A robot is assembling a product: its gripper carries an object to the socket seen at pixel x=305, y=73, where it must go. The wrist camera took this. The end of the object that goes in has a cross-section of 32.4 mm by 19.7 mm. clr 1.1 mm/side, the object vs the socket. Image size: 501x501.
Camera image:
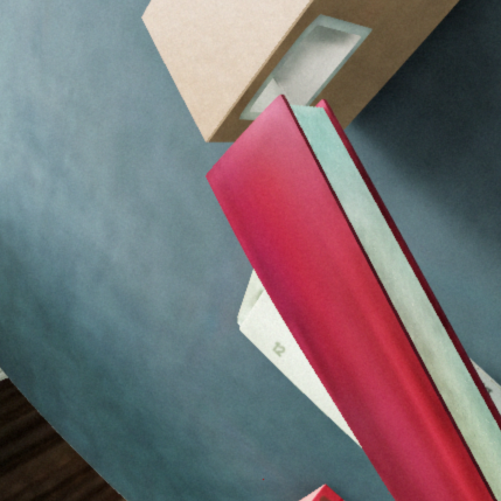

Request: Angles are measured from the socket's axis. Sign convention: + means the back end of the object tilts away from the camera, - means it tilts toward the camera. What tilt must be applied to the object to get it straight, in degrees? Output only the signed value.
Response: -3

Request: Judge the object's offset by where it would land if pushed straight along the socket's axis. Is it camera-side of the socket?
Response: Yes.

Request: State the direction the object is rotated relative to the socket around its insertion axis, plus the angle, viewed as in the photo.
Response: clockwise, 3°

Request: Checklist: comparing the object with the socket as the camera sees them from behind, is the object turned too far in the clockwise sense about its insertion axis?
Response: Yes

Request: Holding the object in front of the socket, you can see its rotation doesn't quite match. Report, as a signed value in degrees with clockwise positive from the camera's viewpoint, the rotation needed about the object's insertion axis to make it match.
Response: -3 degrees

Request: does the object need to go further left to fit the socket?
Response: no

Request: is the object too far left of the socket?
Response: yes
